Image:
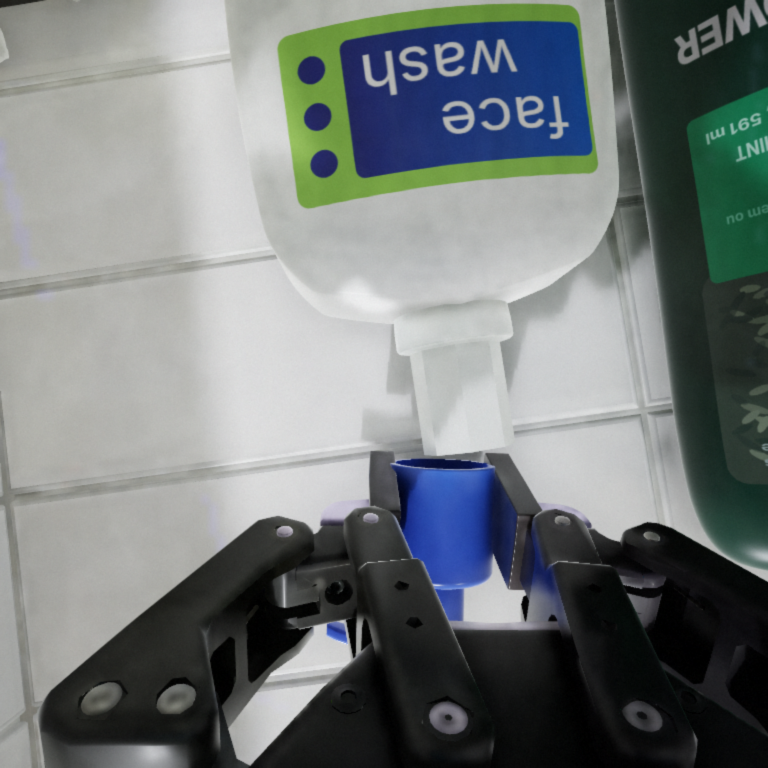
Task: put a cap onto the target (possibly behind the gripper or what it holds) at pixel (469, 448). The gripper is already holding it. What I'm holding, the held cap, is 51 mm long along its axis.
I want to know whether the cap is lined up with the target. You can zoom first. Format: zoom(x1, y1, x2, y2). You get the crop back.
zoom(340, 380, 570, 610)
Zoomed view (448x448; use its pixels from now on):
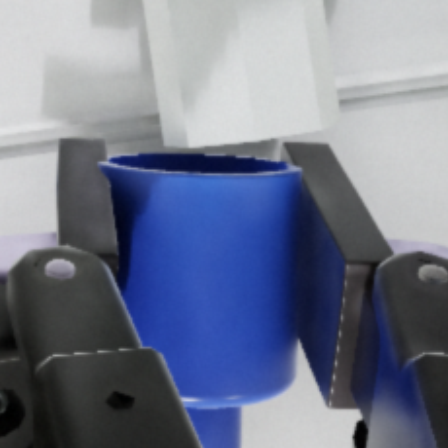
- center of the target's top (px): [252, 134]
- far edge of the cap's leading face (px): [199, 152]
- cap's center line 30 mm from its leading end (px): [194, 370]
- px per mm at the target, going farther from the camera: 0.6
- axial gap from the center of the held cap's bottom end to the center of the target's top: 3.3 mm
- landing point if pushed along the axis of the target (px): [195, 140]
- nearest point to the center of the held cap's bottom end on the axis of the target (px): [255, 157]
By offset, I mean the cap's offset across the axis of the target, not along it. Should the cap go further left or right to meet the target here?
right
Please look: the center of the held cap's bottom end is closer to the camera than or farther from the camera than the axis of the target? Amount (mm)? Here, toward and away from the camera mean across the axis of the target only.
Can't tell exactly from this view: somewhere between 7.0 mm closer and 8.0 mm farther. A closer look or another angle would help.
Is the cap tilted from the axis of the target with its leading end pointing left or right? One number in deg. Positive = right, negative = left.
+10
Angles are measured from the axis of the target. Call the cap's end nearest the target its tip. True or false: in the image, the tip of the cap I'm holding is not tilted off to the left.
True
